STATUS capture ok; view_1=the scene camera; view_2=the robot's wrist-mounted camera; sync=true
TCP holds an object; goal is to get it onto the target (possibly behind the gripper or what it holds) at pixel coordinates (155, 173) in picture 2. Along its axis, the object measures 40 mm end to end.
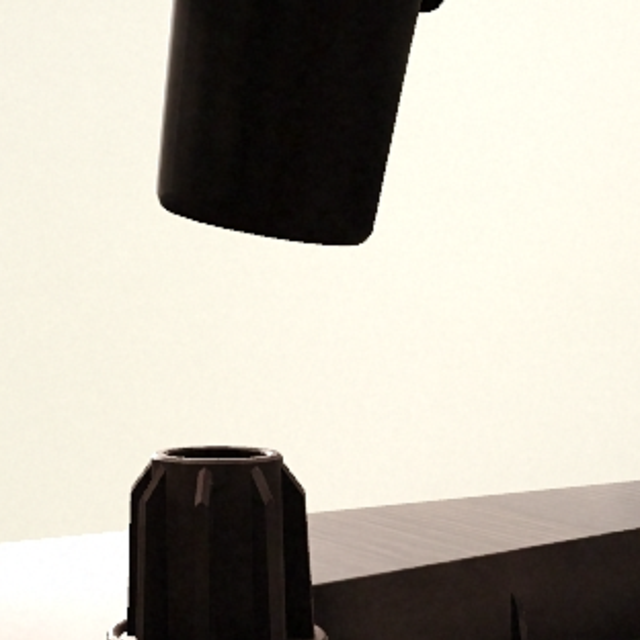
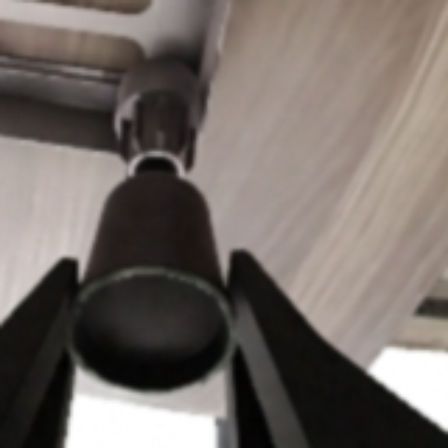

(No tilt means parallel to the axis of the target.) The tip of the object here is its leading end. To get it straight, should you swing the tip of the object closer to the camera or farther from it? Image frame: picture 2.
closer
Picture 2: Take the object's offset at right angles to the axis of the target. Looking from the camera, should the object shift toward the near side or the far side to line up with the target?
Far side
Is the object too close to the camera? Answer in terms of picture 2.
Yes.
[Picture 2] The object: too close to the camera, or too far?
Too close
